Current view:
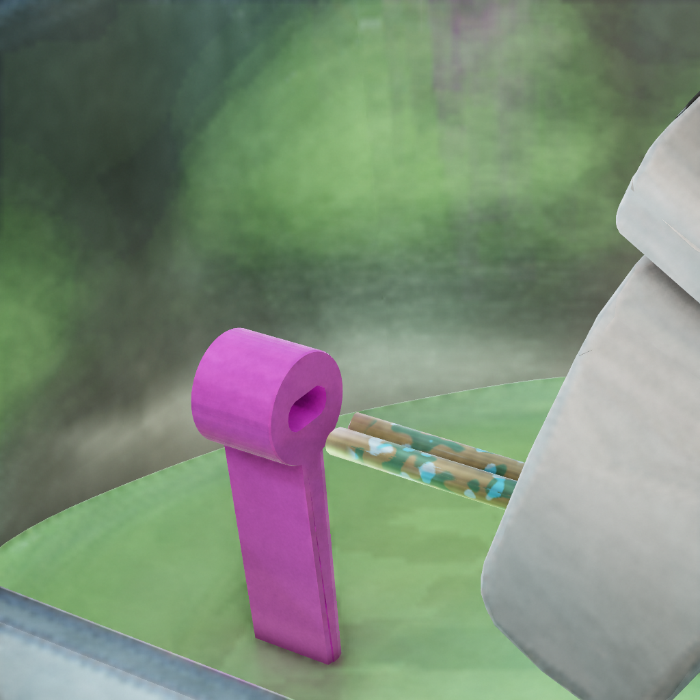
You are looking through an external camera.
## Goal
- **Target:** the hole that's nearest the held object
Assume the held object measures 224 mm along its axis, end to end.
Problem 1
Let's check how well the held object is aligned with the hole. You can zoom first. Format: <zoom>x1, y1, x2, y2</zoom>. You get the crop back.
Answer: <zoom>220, 230, 620, 630</zoom>
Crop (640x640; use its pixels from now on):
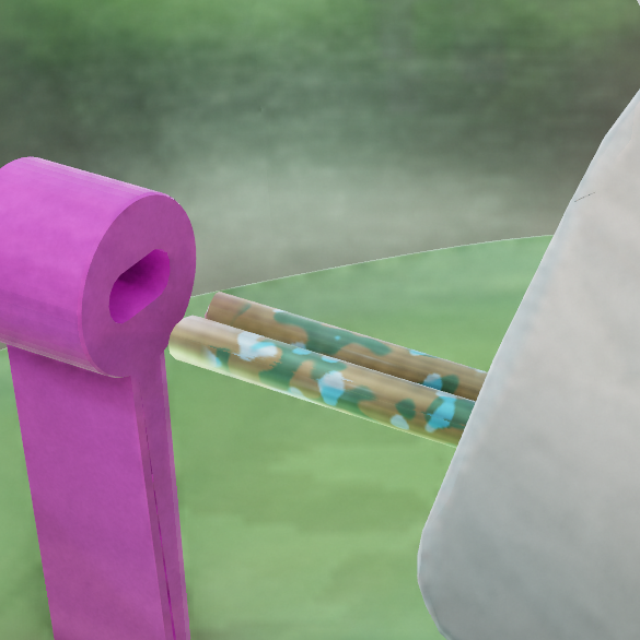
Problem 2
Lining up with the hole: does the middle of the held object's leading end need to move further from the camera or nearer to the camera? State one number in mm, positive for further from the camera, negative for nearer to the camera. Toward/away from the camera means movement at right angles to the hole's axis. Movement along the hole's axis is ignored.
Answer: 5.6
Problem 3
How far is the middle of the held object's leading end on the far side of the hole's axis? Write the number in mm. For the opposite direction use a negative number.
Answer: -5.6
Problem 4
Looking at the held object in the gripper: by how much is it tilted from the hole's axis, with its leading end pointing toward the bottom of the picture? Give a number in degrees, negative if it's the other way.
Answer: 0
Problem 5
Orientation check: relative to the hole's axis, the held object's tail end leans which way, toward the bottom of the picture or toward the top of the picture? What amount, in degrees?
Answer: 0°
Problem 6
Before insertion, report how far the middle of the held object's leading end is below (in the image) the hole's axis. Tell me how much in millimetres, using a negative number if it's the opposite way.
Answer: 3.0
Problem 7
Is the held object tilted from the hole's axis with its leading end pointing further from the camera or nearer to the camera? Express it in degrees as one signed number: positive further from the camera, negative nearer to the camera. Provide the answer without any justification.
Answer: 0
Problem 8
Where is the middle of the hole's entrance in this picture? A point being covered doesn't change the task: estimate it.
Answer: [139, 286]
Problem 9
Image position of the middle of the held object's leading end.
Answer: [193, 324]
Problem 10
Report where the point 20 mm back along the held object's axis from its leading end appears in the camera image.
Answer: [306, 358]
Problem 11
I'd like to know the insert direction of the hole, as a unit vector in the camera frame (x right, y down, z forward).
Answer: [-0.80, -0.23, 0.55]
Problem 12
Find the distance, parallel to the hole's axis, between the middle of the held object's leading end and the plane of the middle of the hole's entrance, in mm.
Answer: 14.7 mm
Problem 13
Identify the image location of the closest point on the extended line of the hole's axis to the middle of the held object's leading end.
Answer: [220, 310]
